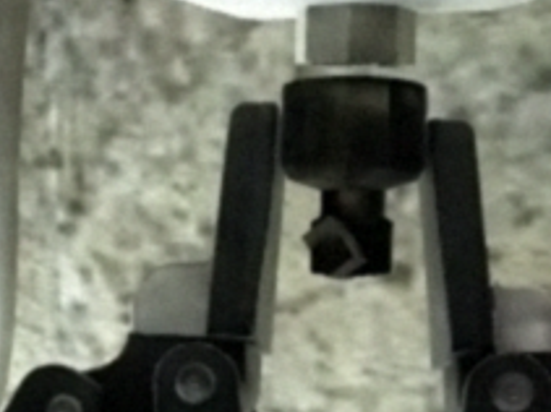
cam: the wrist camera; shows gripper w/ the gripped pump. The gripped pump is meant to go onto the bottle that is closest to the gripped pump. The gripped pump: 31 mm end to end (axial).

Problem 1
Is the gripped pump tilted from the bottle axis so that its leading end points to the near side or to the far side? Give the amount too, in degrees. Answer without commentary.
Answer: Far side, 7°
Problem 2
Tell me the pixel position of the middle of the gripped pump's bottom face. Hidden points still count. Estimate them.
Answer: (355, 85)
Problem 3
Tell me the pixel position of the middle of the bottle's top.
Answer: (354, 64)
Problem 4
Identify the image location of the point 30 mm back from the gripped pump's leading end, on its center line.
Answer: (350, 272)
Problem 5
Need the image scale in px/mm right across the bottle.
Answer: 6.1
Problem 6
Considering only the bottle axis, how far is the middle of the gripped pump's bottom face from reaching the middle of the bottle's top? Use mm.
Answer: 3.6 mm
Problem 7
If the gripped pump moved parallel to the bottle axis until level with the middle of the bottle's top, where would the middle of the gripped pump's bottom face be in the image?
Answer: (356, 63)
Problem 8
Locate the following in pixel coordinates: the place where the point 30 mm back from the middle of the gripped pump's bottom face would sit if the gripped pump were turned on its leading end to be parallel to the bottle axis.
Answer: (350, 268)
